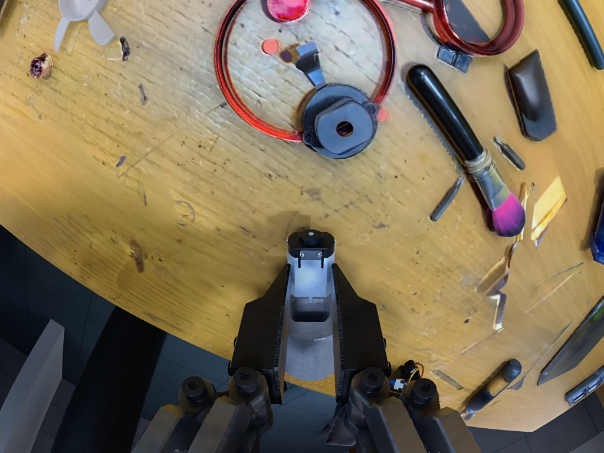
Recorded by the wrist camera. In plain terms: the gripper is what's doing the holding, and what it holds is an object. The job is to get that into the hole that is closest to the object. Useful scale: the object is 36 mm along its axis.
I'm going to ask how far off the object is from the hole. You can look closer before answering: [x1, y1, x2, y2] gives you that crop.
[230, 220, 400, 390]
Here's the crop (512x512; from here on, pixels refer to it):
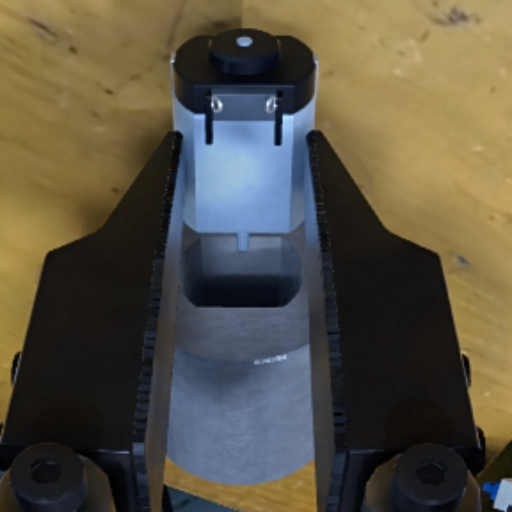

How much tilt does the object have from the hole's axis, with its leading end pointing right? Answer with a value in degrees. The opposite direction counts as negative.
-1

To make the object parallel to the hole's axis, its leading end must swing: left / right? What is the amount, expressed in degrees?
1 degree right

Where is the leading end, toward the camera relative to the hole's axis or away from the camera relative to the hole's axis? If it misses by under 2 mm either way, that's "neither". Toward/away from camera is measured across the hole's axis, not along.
toward

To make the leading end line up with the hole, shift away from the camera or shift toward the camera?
away

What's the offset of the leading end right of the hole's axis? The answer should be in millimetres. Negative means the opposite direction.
0.4

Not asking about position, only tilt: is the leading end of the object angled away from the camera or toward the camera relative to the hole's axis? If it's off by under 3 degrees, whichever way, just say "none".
toward

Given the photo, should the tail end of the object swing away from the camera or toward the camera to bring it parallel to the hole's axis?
toward
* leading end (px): (242, 247)
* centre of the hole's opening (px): (240, 271)
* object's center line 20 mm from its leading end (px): (243, 140)
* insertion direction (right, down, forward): [0.02, 0.84, 0.54]

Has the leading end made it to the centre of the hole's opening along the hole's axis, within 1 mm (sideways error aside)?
no
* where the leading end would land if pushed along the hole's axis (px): (243, 284)
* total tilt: 7 degrees
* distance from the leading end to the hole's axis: 3.1 mm
